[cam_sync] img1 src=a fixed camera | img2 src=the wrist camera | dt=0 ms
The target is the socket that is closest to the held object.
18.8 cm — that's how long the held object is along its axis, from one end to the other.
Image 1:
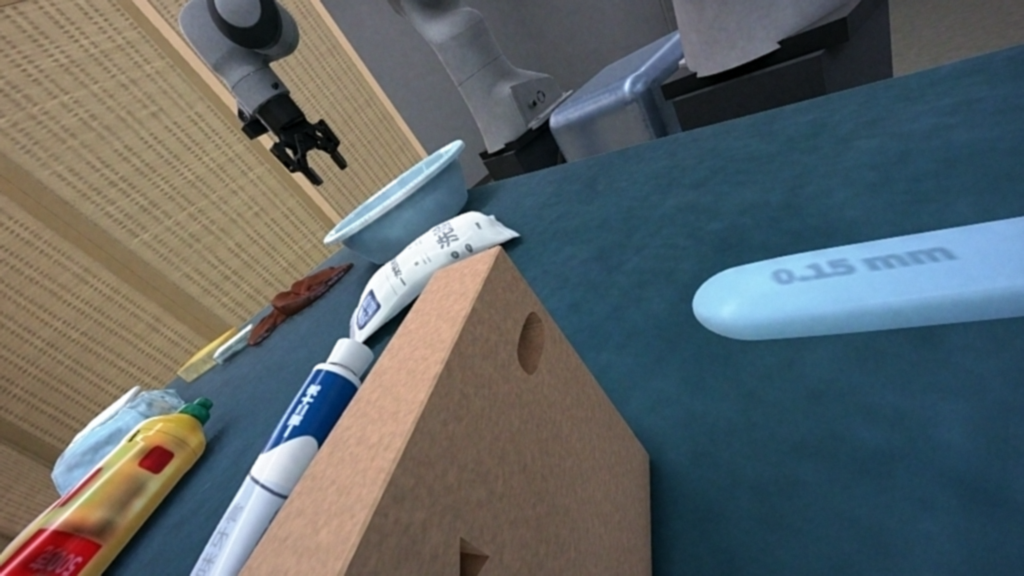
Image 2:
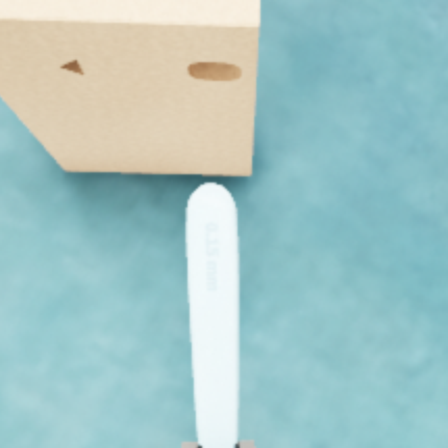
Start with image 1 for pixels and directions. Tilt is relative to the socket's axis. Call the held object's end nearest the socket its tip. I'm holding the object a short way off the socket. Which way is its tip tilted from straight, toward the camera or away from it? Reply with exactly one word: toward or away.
toward

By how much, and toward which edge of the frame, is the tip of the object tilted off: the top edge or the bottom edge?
7° toward the top edge

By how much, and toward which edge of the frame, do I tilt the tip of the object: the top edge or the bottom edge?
7° toward the bottom edge
